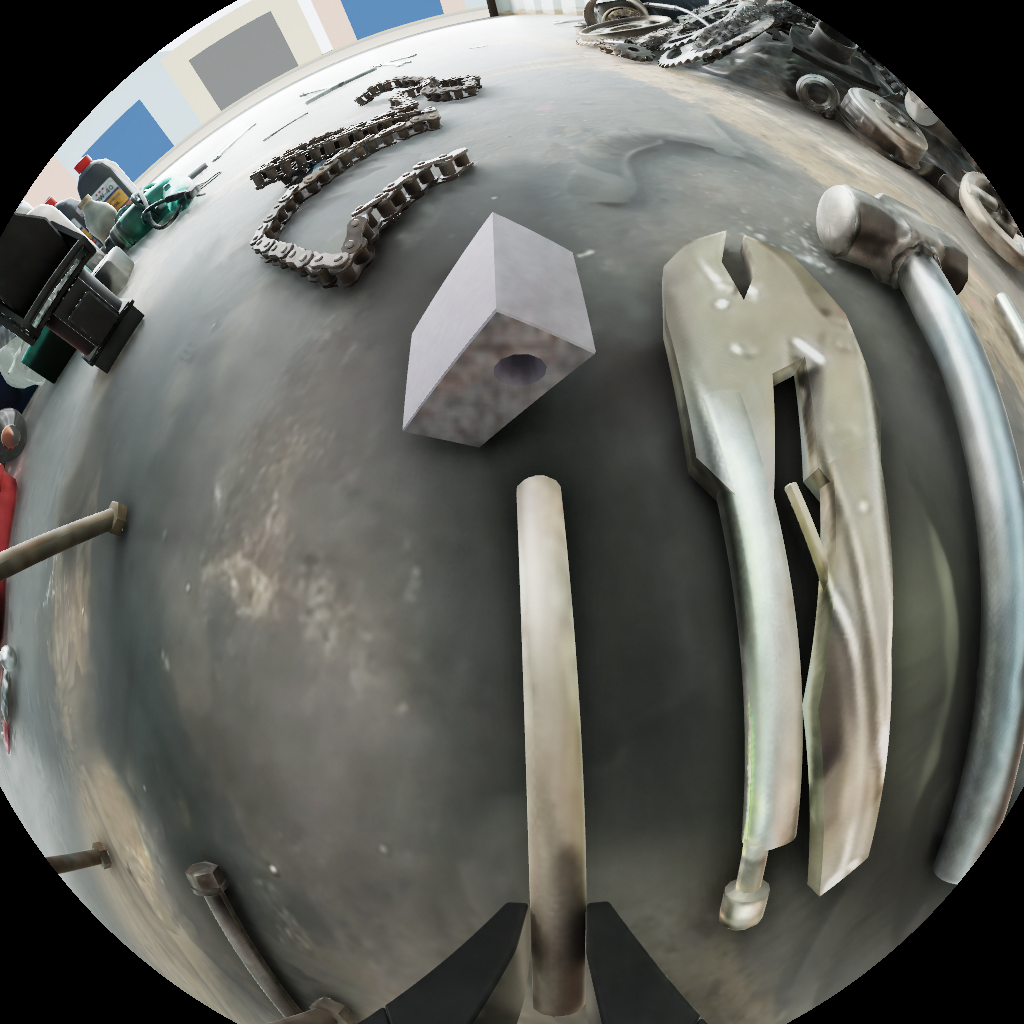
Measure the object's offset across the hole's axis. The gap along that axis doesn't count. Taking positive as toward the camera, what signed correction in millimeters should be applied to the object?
+17.1 mm
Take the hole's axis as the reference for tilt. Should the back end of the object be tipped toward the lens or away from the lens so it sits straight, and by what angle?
Away from the lens, 13.3°
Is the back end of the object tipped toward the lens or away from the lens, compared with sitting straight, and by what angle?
Toward the lens, 13.3°
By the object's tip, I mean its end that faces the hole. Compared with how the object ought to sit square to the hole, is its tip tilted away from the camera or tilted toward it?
Away from the camera
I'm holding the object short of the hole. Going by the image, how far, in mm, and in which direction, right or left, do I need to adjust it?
2.0 mm, left
